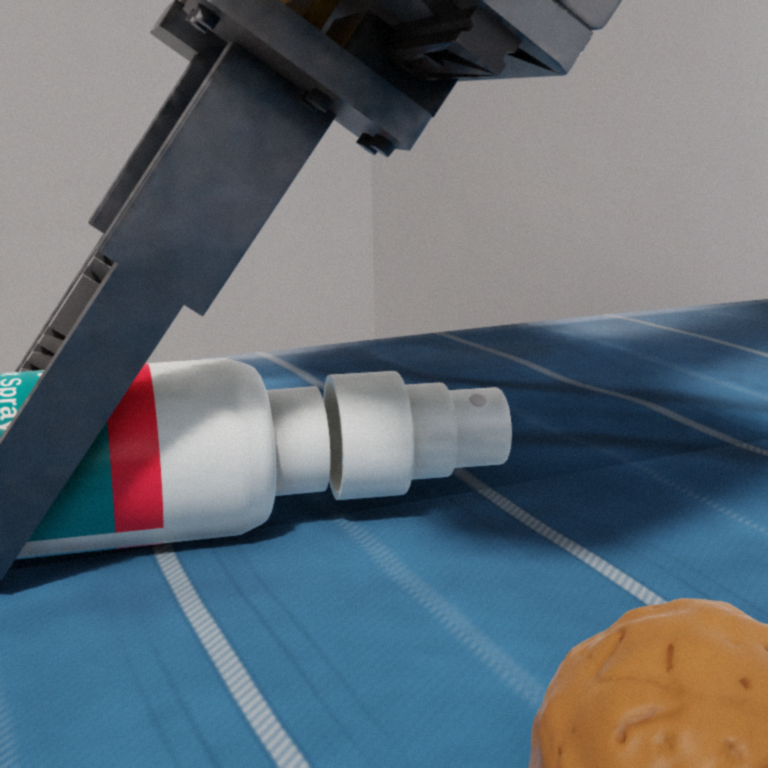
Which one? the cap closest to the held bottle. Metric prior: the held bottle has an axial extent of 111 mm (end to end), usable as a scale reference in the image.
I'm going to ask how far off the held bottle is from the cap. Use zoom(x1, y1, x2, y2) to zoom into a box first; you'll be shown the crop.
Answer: zoom(20, 210, 440, 630)
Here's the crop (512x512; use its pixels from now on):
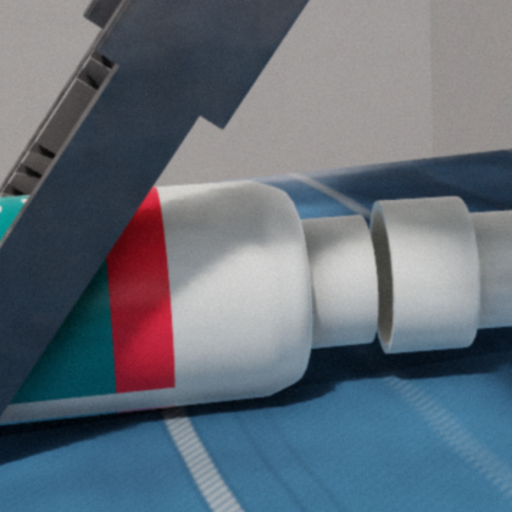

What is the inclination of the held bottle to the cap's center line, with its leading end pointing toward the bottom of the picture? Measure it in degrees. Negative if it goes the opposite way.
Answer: -1

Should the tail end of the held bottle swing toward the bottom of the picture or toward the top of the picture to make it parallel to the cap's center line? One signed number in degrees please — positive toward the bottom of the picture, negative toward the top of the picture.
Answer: -1

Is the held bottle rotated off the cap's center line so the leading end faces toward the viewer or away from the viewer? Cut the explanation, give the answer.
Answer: away

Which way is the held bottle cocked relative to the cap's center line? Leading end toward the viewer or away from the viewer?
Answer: away
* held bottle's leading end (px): (364, 278)
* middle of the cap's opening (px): (381, 277)
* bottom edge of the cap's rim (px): (385, 345)
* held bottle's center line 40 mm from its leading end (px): (108, 301)
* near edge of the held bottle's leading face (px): (377, 277)
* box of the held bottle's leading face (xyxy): [352, 214, 378, 342]
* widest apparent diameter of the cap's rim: 136 px
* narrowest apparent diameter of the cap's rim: 20 px
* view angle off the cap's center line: 81°
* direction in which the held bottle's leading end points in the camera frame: [0.97, -0.07, 0.24]
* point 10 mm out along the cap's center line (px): (319, 281)
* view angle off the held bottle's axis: 79°
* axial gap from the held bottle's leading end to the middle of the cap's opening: 2.7 mm
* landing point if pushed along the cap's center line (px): (381, 277)
